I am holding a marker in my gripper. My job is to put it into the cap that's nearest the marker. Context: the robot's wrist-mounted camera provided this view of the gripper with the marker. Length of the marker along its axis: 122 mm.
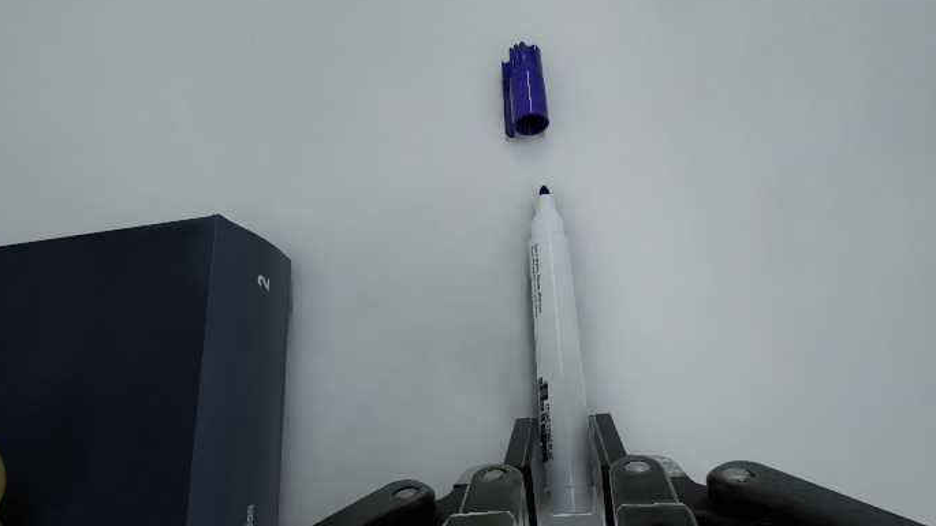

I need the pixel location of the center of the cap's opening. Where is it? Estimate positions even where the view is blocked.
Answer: (531, 124)
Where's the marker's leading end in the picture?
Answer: (543, 186)
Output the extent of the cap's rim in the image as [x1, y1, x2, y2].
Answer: [515, 114, 546, 134]
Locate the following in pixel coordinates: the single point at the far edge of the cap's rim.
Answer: (532, 134)
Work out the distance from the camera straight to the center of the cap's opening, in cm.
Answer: 20.5 cm
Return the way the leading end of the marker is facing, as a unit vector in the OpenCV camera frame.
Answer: [-0.03, -0.87, 0.49]
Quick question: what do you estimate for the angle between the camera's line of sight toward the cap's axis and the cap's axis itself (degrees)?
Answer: 53.2°
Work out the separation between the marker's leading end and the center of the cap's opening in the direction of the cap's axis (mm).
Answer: 28.0 mm
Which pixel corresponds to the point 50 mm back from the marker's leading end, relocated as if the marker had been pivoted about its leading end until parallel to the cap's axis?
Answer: (555, 301)
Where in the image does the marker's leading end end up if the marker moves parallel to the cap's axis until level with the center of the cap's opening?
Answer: (537, 128)
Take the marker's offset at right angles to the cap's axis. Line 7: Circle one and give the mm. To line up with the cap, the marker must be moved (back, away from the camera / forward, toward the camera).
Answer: Forward, toward the camera, 3.3 mm
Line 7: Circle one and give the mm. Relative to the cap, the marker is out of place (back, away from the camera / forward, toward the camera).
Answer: Back, away from the camera, 3.3 mm
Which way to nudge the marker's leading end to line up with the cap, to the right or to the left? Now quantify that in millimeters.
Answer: left, 2.7 mm
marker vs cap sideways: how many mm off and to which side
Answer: 2.7 mm, right
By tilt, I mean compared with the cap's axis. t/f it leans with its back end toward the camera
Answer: true
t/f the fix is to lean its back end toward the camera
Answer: false
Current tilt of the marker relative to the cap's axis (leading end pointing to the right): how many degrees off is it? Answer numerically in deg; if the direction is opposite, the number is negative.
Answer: 0.8
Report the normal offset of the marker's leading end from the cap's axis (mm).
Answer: 4.3 mm
